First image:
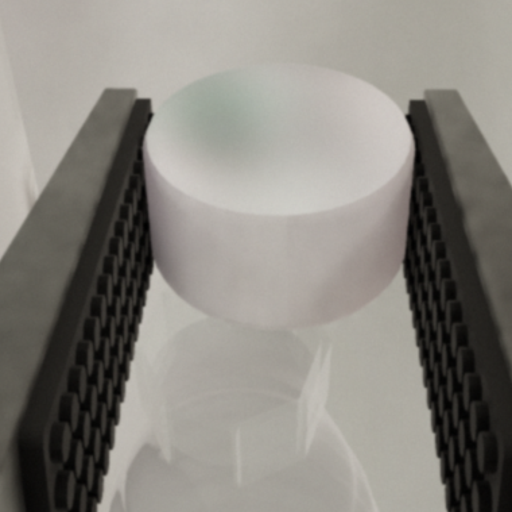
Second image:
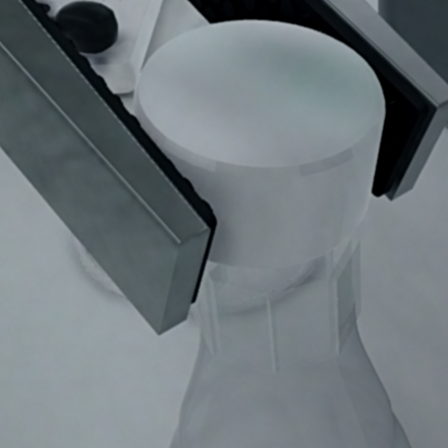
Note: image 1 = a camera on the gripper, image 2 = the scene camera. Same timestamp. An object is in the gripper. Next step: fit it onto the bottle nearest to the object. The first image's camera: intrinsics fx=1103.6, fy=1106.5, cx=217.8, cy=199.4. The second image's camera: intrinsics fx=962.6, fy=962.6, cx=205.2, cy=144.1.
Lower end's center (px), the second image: (252, 189)
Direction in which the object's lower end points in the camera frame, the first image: [0.03, 0.79, 0.62]

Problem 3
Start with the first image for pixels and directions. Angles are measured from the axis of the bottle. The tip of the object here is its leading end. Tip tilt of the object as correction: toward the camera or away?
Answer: As correction, the tip should be tilted 10° away from the camera.

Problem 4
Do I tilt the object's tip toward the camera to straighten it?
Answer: No.
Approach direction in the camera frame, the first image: [0.03, 0.66, 0.75]
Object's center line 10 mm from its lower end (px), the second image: (256, 136)
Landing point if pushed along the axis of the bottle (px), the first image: (276, 318)
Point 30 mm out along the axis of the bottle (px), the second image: (257, 76)
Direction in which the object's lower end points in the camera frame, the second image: [-0.02, 0.76, 0.65]
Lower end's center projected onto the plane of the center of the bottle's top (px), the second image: (259, 273)
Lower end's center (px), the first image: (277, 247)

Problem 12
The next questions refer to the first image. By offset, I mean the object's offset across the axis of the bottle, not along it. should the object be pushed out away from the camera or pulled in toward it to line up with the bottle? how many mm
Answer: pulled in toward the camera, 4.7 mm

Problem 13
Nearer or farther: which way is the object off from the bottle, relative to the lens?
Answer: Farther
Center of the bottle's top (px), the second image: (270, 241)
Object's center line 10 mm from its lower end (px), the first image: (277, 187)
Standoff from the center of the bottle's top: 15.9 mm

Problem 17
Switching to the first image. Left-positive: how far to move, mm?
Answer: 6.5 mm

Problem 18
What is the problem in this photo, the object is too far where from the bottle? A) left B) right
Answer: B
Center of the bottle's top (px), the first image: (230, 345)

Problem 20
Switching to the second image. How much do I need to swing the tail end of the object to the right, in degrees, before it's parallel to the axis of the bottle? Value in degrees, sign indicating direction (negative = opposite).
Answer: -7

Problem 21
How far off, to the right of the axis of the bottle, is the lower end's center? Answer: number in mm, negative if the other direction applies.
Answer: -2.1

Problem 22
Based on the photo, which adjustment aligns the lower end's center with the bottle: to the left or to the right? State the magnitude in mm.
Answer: 2.1 mm right
